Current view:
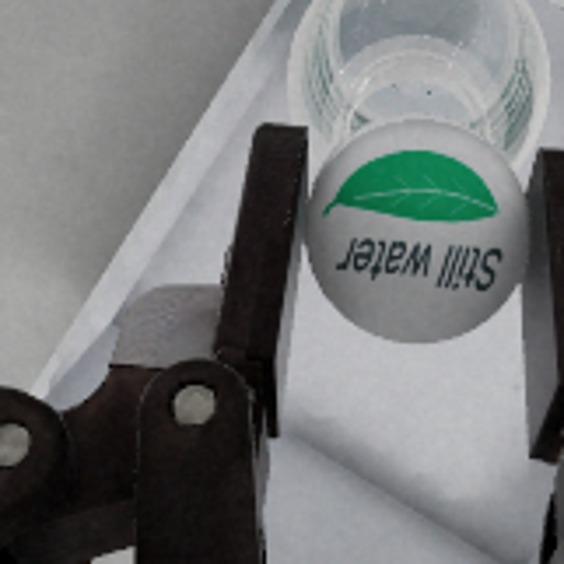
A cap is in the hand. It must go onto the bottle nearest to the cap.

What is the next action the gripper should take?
Swing the cap's rear end 3 degrees left and 9 degrees down in the image, pivoting on its leading end. Shift the cap 1 mm left and 10 mm up in the image. Then push it straight on.
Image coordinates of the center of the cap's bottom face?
(414, 219)
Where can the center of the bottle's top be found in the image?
(411, 149)
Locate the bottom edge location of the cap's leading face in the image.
(414, 323)
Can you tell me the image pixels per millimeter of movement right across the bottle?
6.4
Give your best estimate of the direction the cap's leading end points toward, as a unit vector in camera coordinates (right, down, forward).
[0.00, -0.07, 1.00]
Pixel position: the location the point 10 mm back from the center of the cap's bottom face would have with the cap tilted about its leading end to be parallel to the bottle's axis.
(413, 239)
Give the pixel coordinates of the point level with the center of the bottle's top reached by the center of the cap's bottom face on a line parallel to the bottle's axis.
(415, 208)
